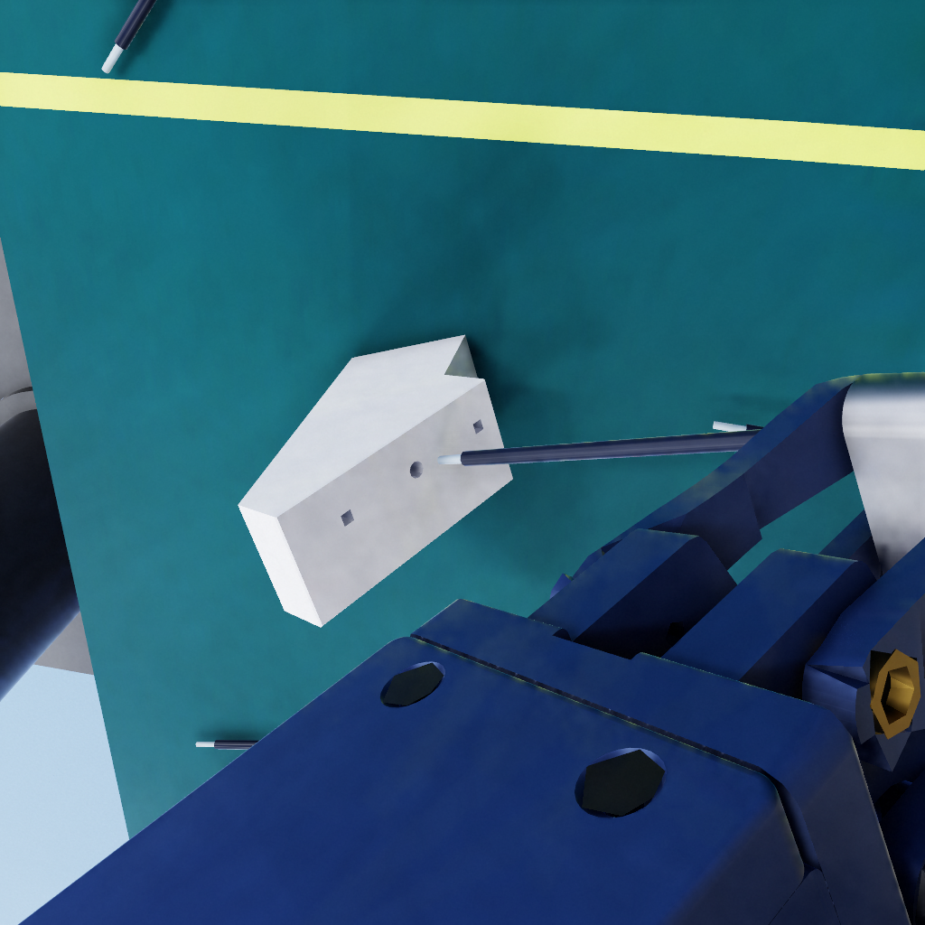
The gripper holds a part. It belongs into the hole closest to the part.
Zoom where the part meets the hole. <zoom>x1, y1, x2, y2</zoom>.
<zoom>400, 420, 510, 530</zoom>
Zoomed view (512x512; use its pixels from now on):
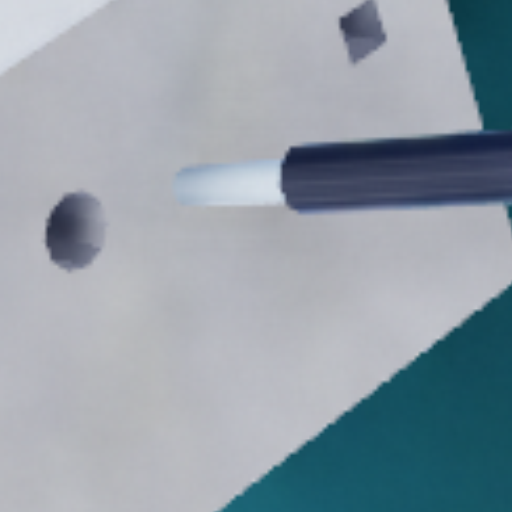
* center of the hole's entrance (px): (76, 231)
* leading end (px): (186, 186)
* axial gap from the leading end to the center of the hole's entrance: 2.6 mm
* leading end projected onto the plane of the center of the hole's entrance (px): (157, 180)
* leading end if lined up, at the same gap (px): (105, 237)

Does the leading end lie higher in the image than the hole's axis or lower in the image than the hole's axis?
higher

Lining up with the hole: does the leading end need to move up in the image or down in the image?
down

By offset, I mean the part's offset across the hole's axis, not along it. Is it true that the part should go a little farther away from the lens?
No

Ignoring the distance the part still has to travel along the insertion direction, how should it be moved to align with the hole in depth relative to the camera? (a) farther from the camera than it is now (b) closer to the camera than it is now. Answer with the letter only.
b

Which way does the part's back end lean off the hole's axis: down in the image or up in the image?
up

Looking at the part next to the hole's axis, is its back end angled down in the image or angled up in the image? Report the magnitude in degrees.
10° up
